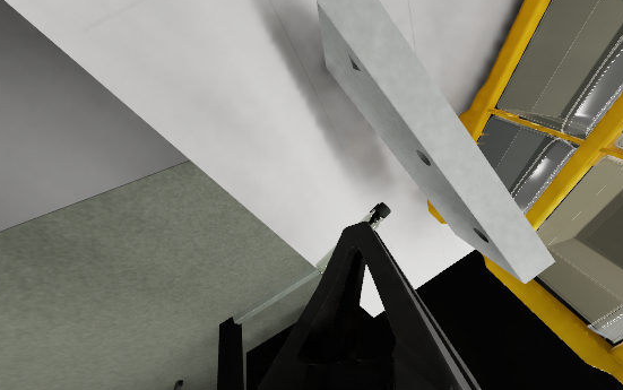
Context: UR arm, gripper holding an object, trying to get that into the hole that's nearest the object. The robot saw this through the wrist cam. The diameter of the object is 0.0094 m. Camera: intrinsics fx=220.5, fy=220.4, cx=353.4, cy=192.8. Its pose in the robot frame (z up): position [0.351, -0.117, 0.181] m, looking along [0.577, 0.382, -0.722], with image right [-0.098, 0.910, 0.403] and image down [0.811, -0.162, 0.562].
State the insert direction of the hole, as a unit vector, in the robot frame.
[-0.63, 0.78, 0.00]

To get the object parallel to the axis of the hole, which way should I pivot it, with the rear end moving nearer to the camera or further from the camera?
further

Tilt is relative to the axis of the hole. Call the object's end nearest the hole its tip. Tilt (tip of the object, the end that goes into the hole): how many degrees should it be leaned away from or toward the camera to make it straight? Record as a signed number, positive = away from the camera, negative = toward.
-8°

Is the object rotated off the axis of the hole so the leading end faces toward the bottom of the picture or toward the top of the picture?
up

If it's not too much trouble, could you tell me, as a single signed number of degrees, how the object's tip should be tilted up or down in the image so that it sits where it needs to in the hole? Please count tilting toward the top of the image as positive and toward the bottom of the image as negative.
-5°

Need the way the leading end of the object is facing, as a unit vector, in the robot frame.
[-0.58, 0.80, -0.16]

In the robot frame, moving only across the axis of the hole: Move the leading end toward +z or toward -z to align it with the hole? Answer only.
-z

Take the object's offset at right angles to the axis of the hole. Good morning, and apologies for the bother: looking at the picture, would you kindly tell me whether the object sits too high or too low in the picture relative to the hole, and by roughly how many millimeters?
Too low, by 7.9 mm

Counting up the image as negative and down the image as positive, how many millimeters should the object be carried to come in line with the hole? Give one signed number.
-7.9 mm

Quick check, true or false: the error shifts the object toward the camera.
False

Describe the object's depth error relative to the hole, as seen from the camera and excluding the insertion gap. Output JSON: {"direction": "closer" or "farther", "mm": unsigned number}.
{"direction": "farther", "mm": 4.0}
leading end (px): x=386, y=206
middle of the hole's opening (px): x=423, y=157
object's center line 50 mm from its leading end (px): x=321, y=270
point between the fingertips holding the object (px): x=360, y=229
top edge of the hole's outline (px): x=416, y=150
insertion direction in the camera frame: [0.77, -0.64, -0.07]
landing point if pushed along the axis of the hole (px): x=431, y=170
